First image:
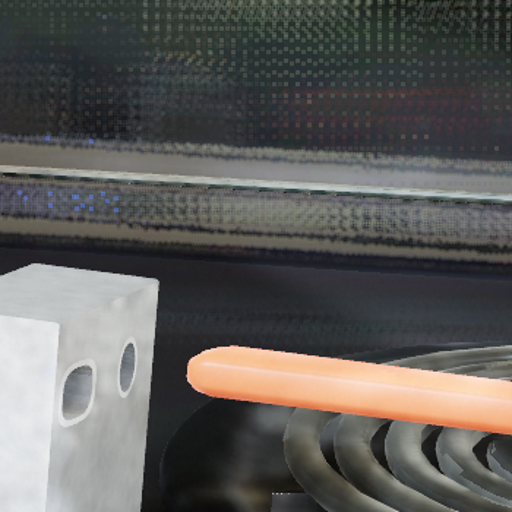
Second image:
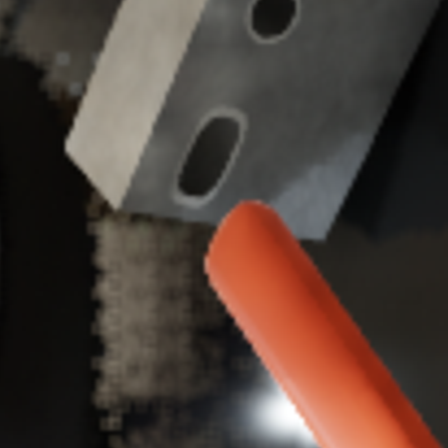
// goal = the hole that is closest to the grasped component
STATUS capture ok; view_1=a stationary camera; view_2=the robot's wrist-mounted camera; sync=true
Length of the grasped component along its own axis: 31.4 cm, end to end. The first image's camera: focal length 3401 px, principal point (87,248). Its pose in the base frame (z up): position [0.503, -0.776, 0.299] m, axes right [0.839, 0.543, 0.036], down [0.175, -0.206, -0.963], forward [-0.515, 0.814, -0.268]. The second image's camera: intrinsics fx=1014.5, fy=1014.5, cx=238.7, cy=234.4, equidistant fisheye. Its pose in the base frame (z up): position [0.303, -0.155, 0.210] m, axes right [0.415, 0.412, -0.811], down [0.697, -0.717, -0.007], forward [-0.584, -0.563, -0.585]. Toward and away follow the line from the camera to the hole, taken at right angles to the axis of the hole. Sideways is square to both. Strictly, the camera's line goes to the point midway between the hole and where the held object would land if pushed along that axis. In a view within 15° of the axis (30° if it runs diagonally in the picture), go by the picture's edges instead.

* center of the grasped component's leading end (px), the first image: (195,367)
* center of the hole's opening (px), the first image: (77,392)
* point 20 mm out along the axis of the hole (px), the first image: (178,406)
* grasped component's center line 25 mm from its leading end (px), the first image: (320,383)
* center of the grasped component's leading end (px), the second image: (229,226)
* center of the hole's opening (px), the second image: (209,157)
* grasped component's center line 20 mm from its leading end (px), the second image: (280,302)
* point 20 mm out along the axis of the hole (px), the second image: (262,207)
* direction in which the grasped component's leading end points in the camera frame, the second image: [-0.42, -0.61, 0.67]
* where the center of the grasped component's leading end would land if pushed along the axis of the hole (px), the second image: (168,164)
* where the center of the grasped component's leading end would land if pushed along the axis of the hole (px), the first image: (75,351)

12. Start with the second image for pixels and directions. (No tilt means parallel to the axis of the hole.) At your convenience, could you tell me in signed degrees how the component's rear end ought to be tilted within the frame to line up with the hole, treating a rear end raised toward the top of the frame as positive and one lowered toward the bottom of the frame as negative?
+8°

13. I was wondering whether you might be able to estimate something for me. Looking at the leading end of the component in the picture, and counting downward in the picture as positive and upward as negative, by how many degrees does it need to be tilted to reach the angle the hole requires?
+8°

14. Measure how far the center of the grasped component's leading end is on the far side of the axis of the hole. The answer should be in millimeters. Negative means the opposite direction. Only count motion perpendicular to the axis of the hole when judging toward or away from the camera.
-6.2

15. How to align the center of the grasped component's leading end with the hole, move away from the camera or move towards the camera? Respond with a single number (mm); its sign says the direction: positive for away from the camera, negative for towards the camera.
6.2
